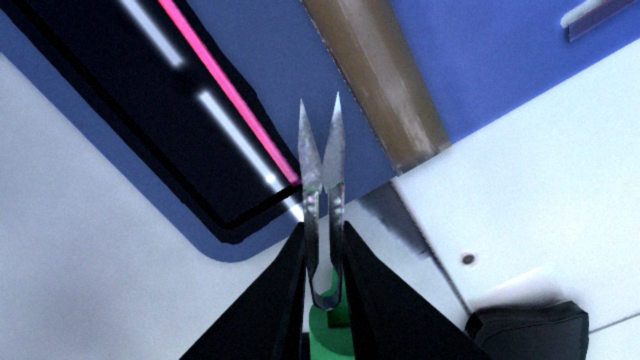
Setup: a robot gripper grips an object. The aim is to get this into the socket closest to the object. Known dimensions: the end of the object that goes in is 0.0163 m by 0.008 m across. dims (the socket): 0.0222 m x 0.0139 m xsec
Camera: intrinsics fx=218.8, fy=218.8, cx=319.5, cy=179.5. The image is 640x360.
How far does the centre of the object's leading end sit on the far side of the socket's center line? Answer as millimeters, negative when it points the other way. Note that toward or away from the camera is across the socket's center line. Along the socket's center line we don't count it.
-5.9
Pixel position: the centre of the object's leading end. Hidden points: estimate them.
[326, 304]
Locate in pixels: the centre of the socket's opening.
[345, 316]
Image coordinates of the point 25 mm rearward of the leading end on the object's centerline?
[325, 268]
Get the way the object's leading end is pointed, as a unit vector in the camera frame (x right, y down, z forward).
[0.03, 0.94, 0.33]
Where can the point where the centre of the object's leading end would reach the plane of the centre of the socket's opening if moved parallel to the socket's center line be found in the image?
[326, 324]
